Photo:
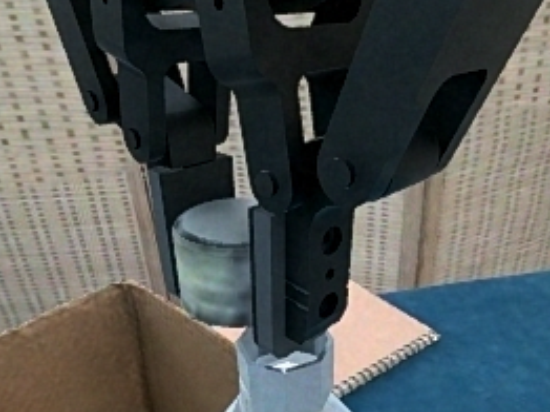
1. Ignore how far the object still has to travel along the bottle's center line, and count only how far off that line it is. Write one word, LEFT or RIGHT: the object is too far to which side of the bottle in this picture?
LEFT

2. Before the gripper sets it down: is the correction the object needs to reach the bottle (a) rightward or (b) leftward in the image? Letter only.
a

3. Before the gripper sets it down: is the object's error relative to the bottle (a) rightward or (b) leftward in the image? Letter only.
b

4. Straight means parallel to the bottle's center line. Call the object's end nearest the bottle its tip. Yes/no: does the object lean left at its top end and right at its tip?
no

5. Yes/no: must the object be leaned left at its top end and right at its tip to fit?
yes

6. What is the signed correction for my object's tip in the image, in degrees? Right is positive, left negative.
2°

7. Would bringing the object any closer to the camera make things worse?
No

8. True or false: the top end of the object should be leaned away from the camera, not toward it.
False
